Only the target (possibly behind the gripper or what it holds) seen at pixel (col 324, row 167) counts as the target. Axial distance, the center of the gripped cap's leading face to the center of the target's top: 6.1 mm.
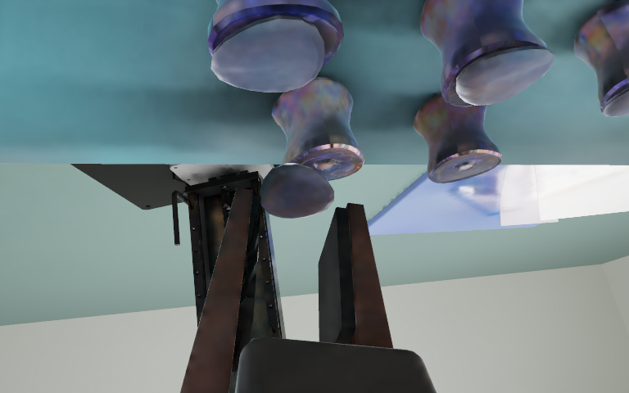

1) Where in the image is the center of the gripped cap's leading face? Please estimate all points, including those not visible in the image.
(295, 191)
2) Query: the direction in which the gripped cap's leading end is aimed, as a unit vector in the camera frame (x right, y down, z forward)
[-0.01, -0.70, 0.71]
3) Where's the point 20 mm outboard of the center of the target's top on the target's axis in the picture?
(338, 236)
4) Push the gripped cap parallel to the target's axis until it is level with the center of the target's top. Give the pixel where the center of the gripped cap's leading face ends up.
(292, 170)
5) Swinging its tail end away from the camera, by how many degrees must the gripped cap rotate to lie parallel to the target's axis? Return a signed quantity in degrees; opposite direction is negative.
25
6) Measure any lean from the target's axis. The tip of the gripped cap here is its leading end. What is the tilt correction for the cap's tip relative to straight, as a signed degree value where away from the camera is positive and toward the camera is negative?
-25°
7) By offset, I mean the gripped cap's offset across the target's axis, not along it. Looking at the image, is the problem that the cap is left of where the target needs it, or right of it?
It's left of it.
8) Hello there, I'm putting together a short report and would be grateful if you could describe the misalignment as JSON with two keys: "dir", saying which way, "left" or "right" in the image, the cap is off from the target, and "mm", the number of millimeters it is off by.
{"dir": "left", "mm": 9.0}
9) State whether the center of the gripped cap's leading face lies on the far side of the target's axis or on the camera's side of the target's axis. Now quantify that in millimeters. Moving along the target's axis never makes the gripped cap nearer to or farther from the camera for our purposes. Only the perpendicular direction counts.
Camera's side, 1.3 mm
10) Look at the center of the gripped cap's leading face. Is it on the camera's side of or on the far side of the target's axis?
Camera's side
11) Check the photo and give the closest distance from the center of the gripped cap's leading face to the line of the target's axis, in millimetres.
9.1 mm
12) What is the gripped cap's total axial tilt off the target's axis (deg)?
26°
